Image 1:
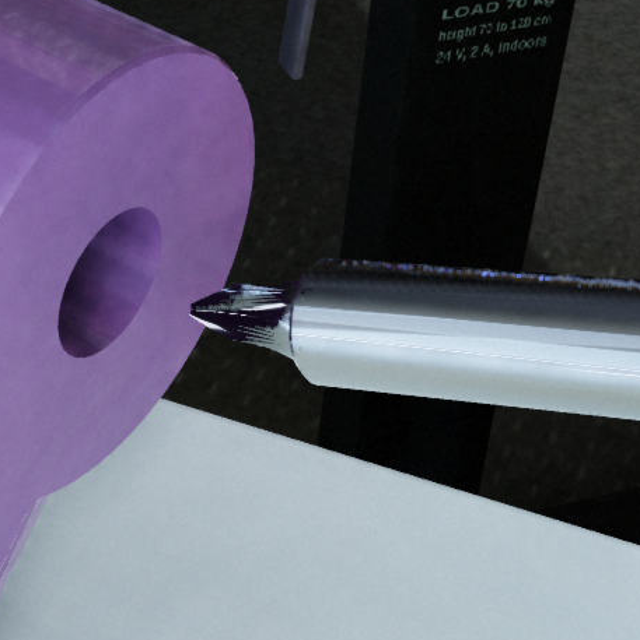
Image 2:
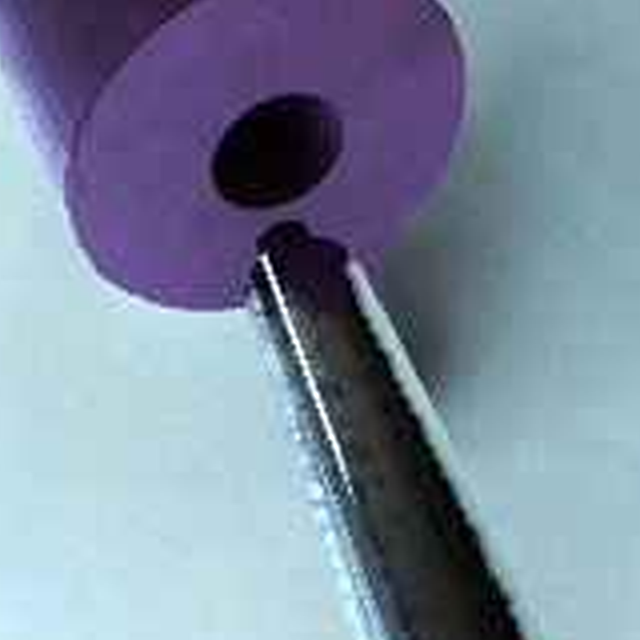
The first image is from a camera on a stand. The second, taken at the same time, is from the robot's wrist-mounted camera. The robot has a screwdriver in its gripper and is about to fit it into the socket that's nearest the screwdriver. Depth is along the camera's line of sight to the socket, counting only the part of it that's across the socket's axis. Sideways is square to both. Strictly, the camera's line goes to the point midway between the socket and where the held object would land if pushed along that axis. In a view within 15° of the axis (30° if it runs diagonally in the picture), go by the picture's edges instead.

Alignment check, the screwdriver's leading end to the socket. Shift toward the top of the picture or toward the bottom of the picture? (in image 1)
Down
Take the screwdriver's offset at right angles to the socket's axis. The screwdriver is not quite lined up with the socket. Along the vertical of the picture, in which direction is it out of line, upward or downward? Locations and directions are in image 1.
Upward
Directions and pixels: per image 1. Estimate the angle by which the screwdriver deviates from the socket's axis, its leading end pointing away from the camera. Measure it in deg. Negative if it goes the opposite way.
+10
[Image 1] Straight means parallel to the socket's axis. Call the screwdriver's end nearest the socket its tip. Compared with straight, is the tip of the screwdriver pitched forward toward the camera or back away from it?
The tip is pitched back away from the camera.
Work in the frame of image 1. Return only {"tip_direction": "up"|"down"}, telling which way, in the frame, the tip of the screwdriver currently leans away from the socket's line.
{"tip_direction": "down"}
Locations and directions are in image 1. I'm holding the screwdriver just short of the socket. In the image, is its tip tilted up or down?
Down
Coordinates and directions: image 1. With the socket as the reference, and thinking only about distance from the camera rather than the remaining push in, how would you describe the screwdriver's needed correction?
Further from the camera
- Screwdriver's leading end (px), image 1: (192, 310)
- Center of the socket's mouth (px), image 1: (111, 283)
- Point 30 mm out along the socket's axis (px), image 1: (427, 450)
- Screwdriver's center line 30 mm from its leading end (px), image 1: (559, 342)
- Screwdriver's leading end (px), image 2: (277, 226)
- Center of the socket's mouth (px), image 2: (278, 153)
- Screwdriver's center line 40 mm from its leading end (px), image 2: (402, 525)
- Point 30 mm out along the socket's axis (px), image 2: (433, 384)
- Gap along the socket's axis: 9.6 mm
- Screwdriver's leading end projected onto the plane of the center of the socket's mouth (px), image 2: (236, 161)
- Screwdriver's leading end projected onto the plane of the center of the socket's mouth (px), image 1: (96, 259)
